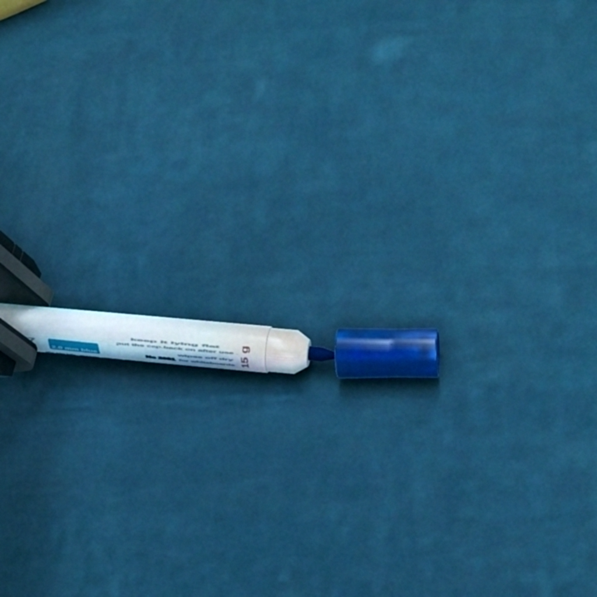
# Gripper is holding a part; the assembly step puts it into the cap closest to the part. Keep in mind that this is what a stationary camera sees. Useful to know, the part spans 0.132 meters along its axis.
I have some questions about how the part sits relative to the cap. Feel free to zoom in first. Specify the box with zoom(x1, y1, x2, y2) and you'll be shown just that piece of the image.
zoom(260, 290, 400, 430)
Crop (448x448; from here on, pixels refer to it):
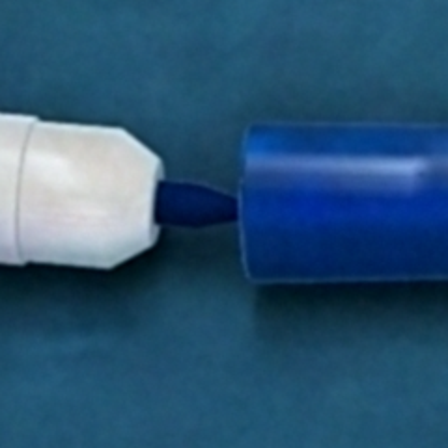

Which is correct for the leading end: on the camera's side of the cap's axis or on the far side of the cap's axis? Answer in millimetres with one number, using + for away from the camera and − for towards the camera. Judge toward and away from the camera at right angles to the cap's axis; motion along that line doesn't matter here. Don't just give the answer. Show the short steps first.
Leading end at (241, 209), cap at (250, 202)
Gap along the axis ≈ 0.9 mm
Pushed straight in, it lands at (250, 209)
Its miss has a component of 0.5 px towards the camera
Scale that way ≈ 1.54 px/mm
Offset = 0.5 / 1.54 = 0.3 mm
=> -0.3

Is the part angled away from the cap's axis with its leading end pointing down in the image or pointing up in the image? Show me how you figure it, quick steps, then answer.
Leading end at (241, 209)
20 mm back along its center line: (31, 191)
If it were straight, that would be at (32, 210)
The difference has a component of 19.5 px up in the image
At about 10.53 px/mm, that's 19.5 / 10.53 = 1.9 mm
Its tail end leans asin(1.9 / 20) = 5° that way, so its leading end points down in the image
=> Down

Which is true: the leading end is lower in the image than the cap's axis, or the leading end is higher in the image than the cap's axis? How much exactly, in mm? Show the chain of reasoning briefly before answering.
Leading end at (241, 209), cap at (250, 202)
Gap along the axis ≈ 0.9 mm
Pushed straight in, it lands at (250, 209)
Its miss has a component of 7.1 px down in the image
Scale that way ≈ 10.63 px/mm
Offset = 7.1 / 10.63 = 0.7 mm
=> Lower, 0.7 mm
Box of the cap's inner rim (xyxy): [240, 130, 261, 275]
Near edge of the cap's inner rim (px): (240, 202)
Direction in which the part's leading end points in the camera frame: [0.98, 0.08, -0.15]
